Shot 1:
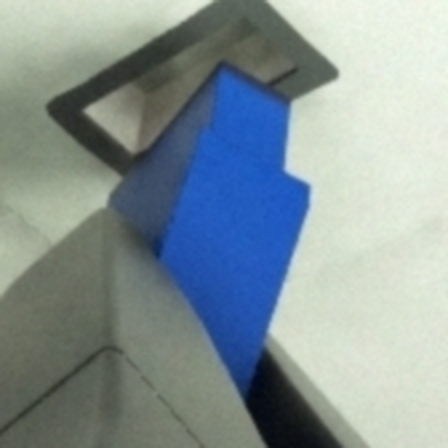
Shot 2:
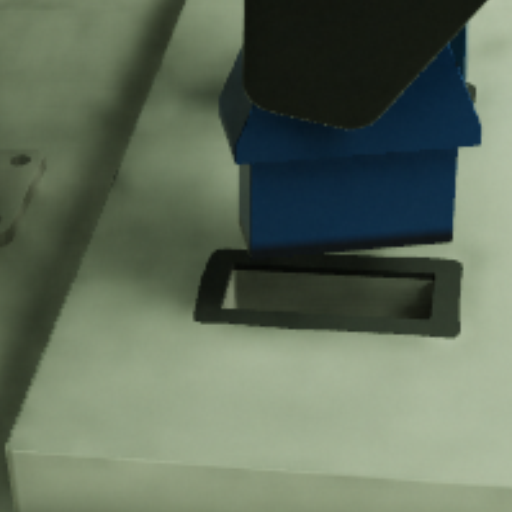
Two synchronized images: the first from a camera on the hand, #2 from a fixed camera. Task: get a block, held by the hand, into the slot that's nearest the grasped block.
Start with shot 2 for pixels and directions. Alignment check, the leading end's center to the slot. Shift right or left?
left

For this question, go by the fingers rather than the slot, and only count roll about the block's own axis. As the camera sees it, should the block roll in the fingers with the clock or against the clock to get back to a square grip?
with the clock

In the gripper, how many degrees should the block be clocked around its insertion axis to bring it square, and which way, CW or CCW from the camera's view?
13° CW

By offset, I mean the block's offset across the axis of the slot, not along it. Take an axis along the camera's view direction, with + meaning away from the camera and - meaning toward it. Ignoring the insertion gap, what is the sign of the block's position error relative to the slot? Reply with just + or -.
-

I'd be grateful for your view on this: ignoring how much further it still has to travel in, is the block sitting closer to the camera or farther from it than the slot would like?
closer

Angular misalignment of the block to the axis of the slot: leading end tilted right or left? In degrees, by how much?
2° left

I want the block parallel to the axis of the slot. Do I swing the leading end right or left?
right

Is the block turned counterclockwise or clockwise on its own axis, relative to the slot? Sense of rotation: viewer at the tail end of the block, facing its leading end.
counterclockwise

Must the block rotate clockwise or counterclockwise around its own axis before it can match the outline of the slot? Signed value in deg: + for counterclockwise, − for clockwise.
-18

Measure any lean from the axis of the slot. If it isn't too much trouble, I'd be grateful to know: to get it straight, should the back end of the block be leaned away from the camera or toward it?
Toward

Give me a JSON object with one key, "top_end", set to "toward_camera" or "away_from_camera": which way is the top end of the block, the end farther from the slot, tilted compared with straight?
{"top_end": "away_from_camera"}
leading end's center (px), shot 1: x=196, y=148
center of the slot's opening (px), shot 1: x=185, y=92
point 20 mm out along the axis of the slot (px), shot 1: x=153, y=276
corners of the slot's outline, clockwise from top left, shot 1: x=75, y=112, x=244, y=14, x=301, y=71, x=132, y=161
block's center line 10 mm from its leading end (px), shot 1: x=180, y=236
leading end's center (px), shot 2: x=344, y=232
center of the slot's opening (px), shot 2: x=328, y=290
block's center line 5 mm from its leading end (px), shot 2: x=345, y=183
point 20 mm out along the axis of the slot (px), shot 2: x=323, y=101
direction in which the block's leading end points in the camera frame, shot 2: [0.02, 0.89, 0.47]
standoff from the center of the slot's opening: 7.0 mm
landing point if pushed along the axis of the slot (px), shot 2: x=345, y=296
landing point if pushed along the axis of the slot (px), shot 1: x=206, y=90

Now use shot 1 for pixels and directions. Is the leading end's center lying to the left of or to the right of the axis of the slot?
right

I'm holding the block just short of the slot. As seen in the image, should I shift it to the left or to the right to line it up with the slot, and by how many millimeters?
To the left, 1.7 mm
